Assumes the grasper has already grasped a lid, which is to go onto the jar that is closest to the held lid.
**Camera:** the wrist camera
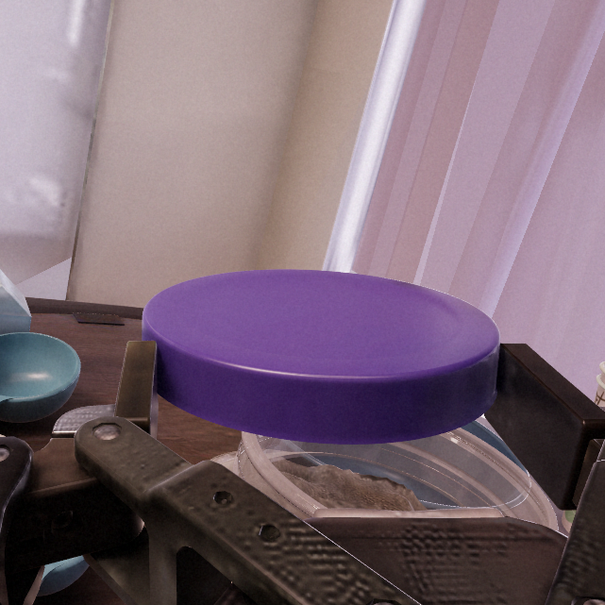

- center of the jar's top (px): (395, 456)
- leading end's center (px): (311, 359)
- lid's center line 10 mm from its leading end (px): (312, 324)
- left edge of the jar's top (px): (251, 405)
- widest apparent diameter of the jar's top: 330 px
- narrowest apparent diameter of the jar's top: 133 px
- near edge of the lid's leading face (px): (271, 437)
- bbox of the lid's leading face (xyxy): [140, 308, 497, 443]
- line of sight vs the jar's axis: 66°
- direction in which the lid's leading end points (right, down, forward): [-0.01, 0.97, 0.26]
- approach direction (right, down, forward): [-0.21, 0.94, 0.26]
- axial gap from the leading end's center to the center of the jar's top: 21.5 mm

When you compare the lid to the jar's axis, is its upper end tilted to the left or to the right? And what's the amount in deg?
left, 11°

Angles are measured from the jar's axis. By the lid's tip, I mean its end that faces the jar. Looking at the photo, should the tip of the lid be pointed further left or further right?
It should be pointed further left.

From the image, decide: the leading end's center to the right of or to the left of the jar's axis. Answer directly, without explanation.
left

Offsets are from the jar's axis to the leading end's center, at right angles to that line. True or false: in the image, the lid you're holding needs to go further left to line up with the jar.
False
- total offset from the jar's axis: 29.9 mm
